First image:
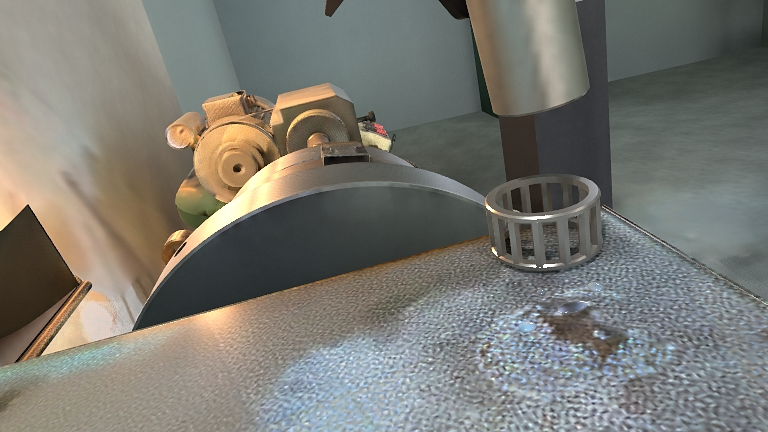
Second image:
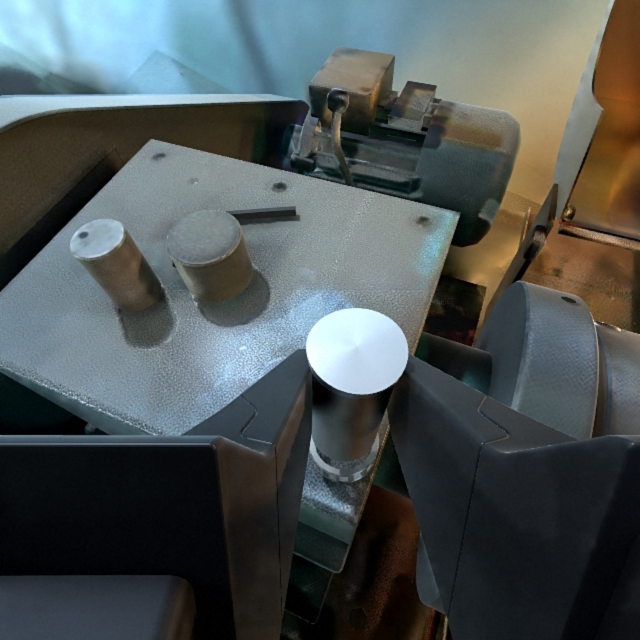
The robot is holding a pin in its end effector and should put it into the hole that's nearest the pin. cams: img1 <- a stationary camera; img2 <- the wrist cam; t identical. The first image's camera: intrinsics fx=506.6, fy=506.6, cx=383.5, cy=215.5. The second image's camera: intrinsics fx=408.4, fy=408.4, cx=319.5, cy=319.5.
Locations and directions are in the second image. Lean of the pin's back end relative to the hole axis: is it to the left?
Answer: no
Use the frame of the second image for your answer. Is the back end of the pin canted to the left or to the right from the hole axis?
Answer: right
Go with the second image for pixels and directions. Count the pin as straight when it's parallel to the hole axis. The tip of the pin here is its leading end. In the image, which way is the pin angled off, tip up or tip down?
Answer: Tip down
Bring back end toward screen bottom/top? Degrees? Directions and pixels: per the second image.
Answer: Toward screen bottom, 5°
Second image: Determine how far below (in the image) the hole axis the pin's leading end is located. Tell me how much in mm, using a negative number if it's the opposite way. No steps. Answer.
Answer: 3
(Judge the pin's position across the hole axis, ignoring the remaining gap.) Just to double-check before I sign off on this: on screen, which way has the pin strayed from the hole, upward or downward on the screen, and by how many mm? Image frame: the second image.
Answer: Downward, 3 mm
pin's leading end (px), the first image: x=540, y=100
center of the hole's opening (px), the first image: x=540, y=193
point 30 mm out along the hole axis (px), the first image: x=527, y=56
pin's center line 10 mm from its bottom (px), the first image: x=530, y=53
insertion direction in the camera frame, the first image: [0.21, 0.90, 0.38]
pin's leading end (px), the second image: x=343, y=429
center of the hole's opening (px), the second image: x=343, y=438
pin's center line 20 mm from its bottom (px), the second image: x=348, y=399
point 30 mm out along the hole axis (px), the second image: x=343, y=410
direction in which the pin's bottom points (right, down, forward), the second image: [-0.02, 0.60, 0.80]
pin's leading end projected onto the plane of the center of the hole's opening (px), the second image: x=343, y=446
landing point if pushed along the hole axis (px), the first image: x=548, y=189
